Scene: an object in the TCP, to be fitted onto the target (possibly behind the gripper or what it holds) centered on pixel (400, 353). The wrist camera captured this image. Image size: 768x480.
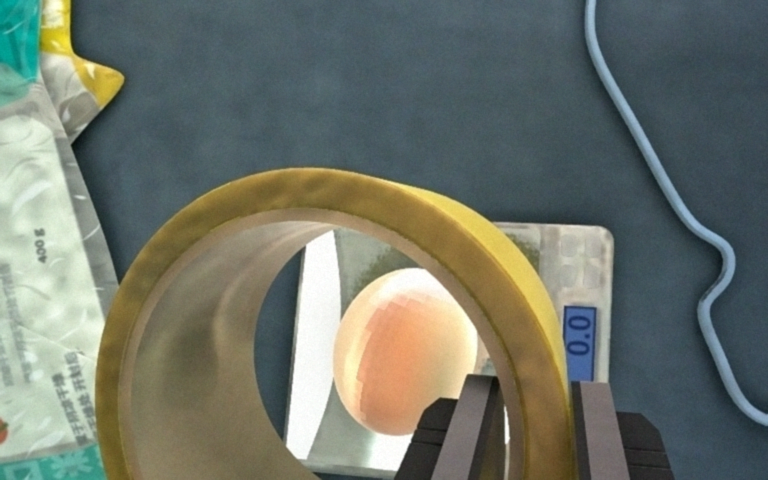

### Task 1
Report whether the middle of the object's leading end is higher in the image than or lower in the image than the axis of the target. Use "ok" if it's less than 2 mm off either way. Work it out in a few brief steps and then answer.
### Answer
Leading end at (379,363), target at (400,353)
Gap along the axis ≈ 16.1 mm
Pushed straight on, it lands at (385,357)
Its miss has a component of 4.7 px toward the bottom of the picture
Scale that way ≈ 3.24 px/mm
Offset = 4.7 / 3.24 = 1.5 mm
So: ok

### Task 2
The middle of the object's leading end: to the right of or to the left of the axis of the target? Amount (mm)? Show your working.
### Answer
Leading end at (379,363), target at (400,353)
Gap along the axis ≈ 16.1 mm
Pushed straight on, it lands at (385,357)
Its miss has a component of 14.2 px to the left
Scale that way ≈ 3.17 px/mm
Offset = 14.2 / 3.17 = 4.5 mm
So: 4.5 mm left

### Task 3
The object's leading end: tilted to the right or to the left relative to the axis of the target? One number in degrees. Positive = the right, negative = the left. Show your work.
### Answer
Leading end at (379,363)
50 mm back along its center line: (304,422)
If it were straight, that would be at (348,388)
The difference has a component of 45.1 px to the left
At about 4.91 px/mm, that's 45.1 / 4.91 = 9.2 mm
Its back end leans asin(9.2 / 50) = 11° that way, so its leading end points to the right
So: 11

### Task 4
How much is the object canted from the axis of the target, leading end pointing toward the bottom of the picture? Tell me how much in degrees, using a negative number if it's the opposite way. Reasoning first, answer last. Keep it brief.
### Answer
Leading end at (379,363)
50 mm back along its center line: (304,422)
If it were straight, that would be at (348,388)
The difference has a component of 36.8 px toward the bottom of the picture
At about 5.14 px/mm, that's 36.8 / 5.14 = 7.2 mm
Its back end leans asin(7.2 / 50) = 8° that way, so its leading end points toward the top of the picture
So: -8
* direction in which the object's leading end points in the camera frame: [0.29, -0.03, 0.96]
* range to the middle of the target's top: 18.0 cm
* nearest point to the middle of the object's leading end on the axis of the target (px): (395,358)
